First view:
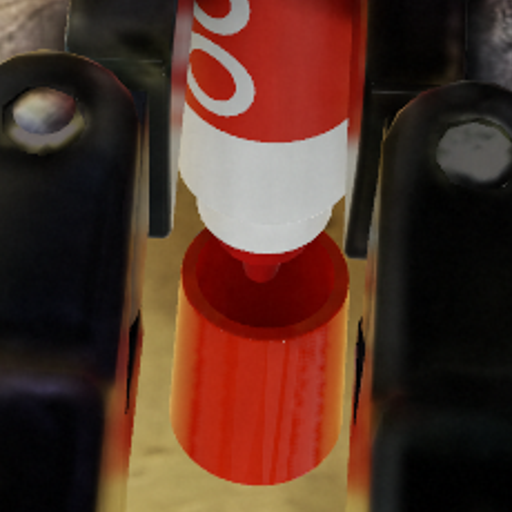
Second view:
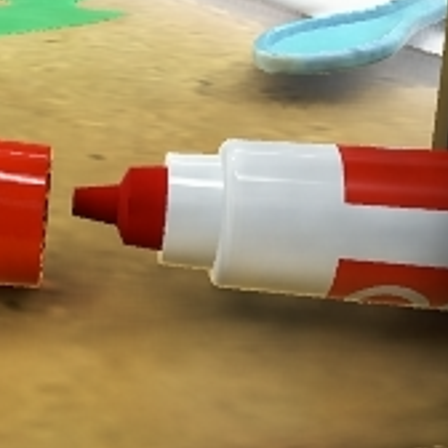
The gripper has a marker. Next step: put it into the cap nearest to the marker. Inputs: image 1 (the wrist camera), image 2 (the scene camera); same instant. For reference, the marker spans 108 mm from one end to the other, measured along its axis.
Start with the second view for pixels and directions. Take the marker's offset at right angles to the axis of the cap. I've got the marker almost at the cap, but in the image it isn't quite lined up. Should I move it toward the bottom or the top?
bottom

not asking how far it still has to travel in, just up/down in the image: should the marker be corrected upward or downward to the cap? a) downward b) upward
a
